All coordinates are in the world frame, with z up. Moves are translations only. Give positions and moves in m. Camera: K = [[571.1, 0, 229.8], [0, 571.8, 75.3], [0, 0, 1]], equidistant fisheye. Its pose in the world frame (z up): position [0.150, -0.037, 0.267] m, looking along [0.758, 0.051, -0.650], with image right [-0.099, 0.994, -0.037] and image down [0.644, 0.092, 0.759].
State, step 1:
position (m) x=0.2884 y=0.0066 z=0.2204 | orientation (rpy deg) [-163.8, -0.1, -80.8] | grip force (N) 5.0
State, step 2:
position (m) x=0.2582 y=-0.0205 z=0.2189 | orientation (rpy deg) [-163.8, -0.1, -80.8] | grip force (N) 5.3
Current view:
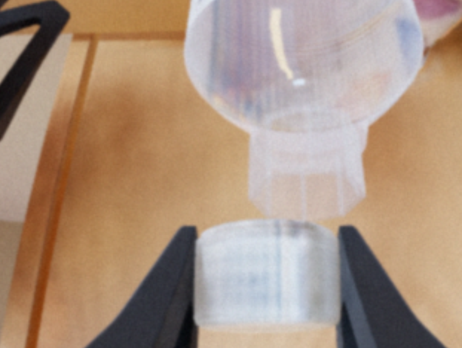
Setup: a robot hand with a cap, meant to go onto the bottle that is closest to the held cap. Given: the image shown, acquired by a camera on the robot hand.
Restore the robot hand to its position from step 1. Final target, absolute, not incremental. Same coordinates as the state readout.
x=0.2884 y=0.0066 z=0.2204

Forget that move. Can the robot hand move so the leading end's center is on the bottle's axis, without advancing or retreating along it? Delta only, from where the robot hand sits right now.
x=-0.0049 y=0.0076 z=0.0000
